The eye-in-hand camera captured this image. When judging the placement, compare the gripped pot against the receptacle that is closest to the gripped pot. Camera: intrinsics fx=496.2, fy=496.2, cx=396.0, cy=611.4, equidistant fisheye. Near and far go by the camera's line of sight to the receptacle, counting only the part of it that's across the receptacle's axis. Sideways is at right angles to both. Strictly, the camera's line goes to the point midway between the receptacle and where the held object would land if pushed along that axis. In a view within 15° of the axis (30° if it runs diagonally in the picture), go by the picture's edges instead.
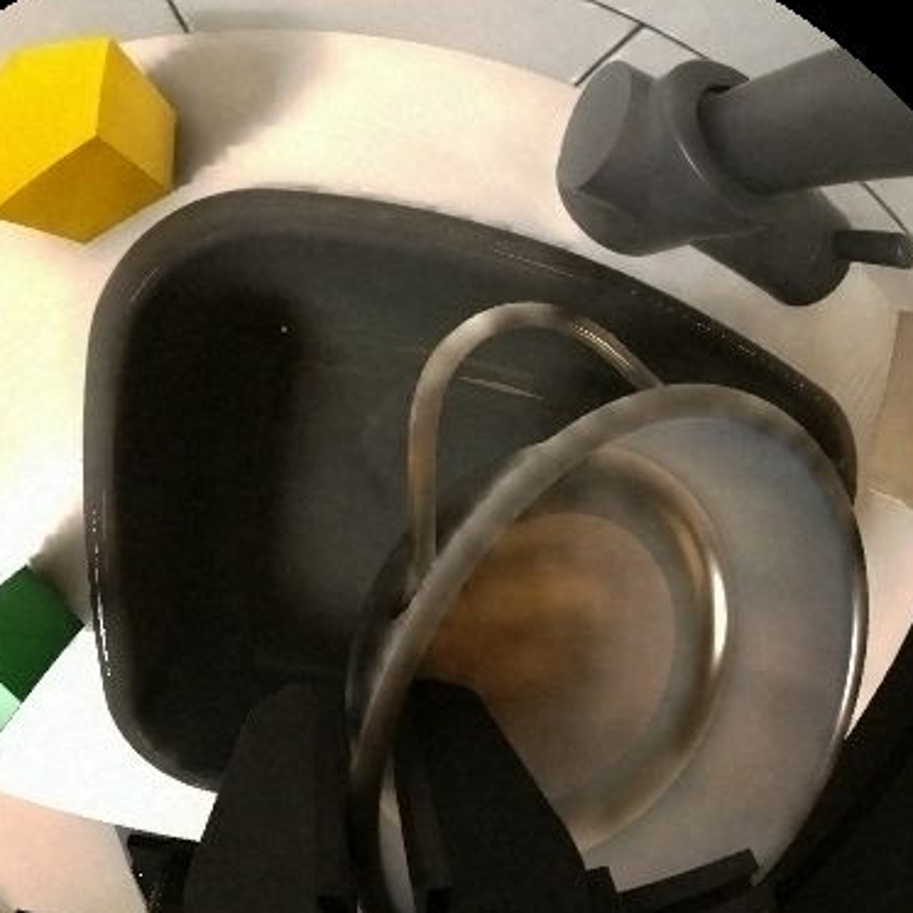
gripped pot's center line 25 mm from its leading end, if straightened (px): (598, 734)
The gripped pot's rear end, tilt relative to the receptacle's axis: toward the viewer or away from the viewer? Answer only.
toward
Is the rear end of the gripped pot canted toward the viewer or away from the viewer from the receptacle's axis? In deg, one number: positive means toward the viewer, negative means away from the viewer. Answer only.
8
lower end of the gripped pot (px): (561, 669)
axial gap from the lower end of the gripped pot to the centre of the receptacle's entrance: 15.5 mm
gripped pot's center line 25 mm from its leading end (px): (619, 706)
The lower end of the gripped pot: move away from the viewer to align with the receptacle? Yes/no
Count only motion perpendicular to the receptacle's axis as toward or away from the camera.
no
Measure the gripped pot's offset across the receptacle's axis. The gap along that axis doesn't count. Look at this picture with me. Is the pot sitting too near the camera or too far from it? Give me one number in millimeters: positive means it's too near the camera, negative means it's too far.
-12.1 mm
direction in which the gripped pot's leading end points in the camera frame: [-0.22, -0.22, 0.95]
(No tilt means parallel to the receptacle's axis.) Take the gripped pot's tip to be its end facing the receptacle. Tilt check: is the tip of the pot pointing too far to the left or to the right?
left
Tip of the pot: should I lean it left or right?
Right.
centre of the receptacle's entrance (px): (525, 606)
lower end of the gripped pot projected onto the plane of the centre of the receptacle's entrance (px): (542, 637)
